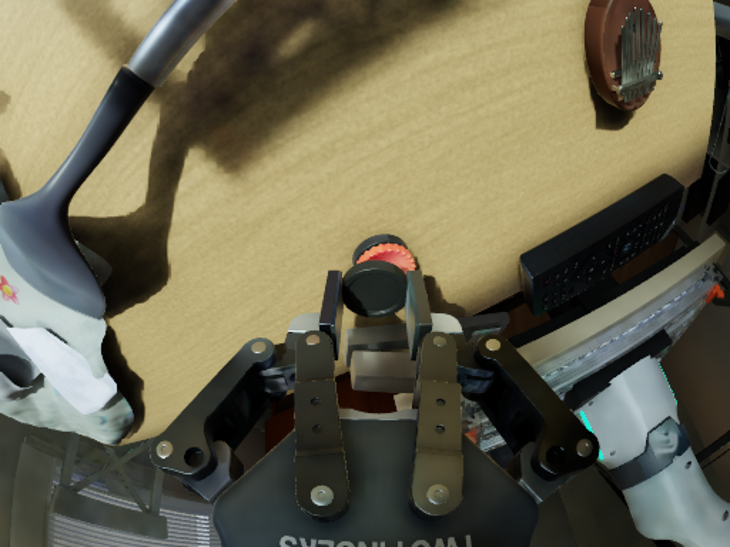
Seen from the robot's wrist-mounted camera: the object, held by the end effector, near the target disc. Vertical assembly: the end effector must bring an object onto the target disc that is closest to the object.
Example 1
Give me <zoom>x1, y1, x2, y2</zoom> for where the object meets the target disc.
<zoom>280, 180, 440, 340</zoom>
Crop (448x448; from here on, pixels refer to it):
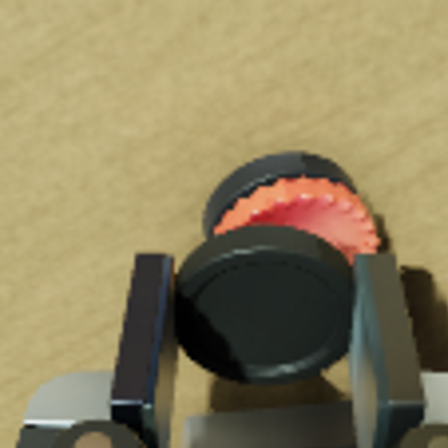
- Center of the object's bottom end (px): (265, 296)
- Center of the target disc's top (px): (298, 263)
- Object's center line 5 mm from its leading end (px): (266, 316)
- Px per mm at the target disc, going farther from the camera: 3.7
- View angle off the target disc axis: 46°
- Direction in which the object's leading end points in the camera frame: [0.02, -0.65, 0.76]
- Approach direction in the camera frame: [-0.18, -0.68, 0.71]
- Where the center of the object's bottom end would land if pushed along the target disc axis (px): (250, 241)
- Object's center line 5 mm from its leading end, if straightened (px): (271, 317)
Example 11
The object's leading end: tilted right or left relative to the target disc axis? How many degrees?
10° right
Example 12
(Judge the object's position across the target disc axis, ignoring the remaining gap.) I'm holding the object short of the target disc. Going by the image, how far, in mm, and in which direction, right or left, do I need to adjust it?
7.3 mm, right
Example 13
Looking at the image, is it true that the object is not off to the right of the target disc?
Yes
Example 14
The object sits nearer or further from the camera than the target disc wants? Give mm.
Nearer, 9.0 mm.
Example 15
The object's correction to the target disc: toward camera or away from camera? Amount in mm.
Away from camera, 9.0 mm.
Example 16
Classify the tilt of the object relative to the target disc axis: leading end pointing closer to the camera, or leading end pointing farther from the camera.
Farther
